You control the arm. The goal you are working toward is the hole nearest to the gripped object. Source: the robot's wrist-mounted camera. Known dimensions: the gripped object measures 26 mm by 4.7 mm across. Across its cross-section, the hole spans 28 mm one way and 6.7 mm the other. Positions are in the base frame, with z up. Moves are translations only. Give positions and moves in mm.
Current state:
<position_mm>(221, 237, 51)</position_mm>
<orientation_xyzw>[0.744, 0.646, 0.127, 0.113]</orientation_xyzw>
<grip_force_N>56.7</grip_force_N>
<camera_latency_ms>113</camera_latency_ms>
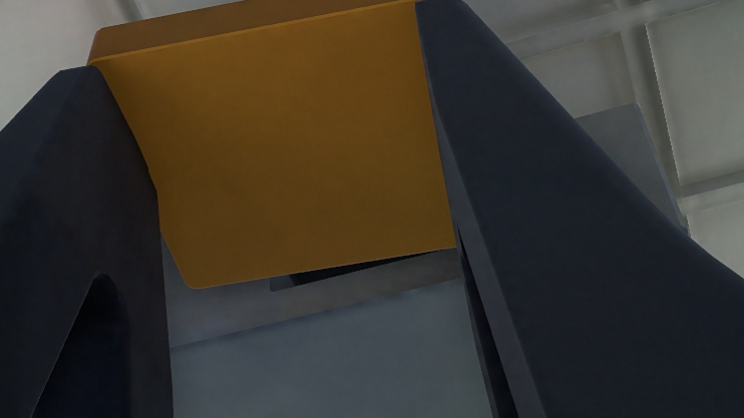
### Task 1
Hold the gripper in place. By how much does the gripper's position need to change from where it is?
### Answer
(0, 0, 0)
